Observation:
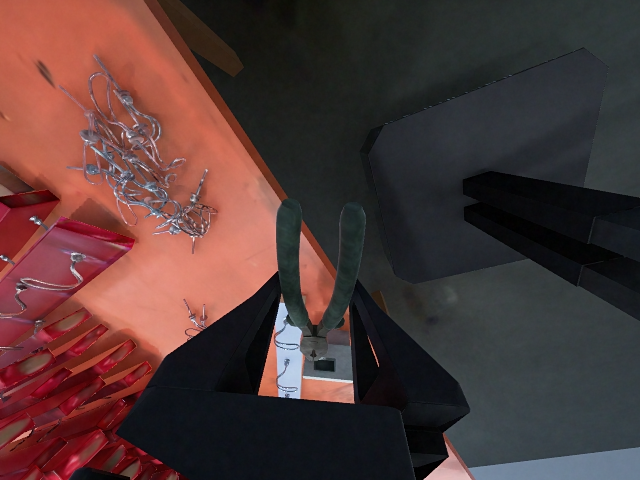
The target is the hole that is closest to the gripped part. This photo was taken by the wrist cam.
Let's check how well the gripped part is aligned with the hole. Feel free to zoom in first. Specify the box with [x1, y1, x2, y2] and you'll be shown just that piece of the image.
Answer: [260, 290, 360, 390]
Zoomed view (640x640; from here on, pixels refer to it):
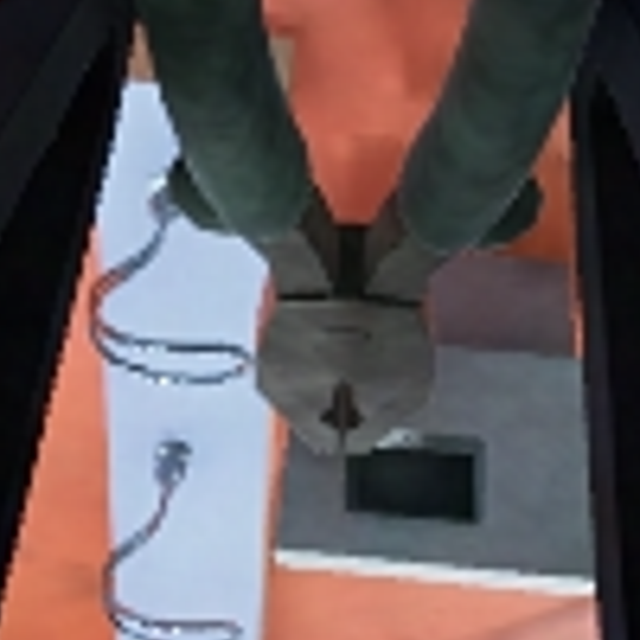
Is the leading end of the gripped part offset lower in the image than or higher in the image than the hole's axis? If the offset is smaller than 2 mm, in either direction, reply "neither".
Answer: higher
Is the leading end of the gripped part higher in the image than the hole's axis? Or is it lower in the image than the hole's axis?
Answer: higher
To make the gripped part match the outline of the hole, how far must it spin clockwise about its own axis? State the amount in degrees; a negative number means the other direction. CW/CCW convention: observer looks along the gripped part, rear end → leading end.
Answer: 1.8
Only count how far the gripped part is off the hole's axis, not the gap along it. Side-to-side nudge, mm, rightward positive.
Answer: 12 mm
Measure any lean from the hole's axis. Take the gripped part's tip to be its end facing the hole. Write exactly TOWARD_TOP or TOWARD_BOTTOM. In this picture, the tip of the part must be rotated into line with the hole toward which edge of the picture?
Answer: TOWARD_TOP
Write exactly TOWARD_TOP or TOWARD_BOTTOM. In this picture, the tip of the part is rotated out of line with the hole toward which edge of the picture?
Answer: TOWARD_BOTTOM
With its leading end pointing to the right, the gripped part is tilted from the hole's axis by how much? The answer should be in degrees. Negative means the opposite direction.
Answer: -0.4
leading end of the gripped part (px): [340, 437]
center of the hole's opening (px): [415, 474]
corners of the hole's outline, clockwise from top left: [349, 425], [485, 438], [483, 525], [342, 511]
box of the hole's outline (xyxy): [342, 425, 485, 525]
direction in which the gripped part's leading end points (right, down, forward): [-0.05, 0.78, 0.62]
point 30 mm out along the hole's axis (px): [427, 440]
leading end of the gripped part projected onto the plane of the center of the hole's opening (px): [339, 453]
